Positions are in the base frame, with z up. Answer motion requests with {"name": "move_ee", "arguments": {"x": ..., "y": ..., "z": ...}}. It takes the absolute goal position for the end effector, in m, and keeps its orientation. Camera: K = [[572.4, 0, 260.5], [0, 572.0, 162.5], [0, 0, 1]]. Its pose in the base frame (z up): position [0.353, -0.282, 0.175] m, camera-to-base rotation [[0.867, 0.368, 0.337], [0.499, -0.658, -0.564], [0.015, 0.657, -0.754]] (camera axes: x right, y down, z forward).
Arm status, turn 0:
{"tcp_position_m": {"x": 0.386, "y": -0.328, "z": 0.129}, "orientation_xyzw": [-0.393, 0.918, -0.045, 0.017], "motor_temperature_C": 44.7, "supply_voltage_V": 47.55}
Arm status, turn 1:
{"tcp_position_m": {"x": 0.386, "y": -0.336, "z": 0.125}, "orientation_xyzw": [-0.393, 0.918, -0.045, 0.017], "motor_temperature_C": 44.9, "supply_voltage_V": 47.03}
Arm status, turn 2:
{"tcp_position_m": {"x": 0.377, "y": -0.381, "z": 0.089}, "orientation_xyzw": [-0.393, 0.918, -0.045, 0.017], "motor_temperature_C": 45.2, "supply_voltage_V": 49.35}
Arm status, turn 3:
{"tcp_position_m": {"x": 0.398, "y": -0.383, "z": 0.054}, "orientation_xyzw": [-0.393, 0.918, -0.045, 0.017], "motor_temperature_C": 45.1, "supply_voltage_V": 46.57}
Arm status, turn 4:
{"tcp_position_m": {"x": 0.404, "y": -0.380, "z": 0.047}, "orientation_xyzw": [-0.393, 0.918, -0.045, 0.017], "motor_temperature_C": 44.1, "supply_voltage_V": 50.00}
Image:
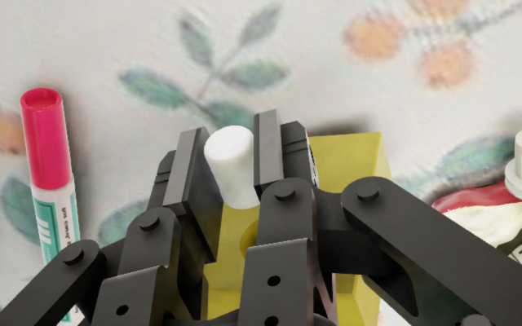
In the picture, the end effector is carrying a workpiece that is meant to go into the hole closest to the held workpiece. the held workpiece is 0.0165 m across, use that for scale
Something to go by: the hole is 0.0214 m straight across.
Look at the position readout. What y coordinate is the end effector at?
-0.380
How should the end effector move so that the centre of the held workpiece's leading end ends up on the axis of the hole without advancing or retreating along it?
{"name": "move_ee", "arguments": {"x": 0.405, "y": -0.379, "z": 0.051}}
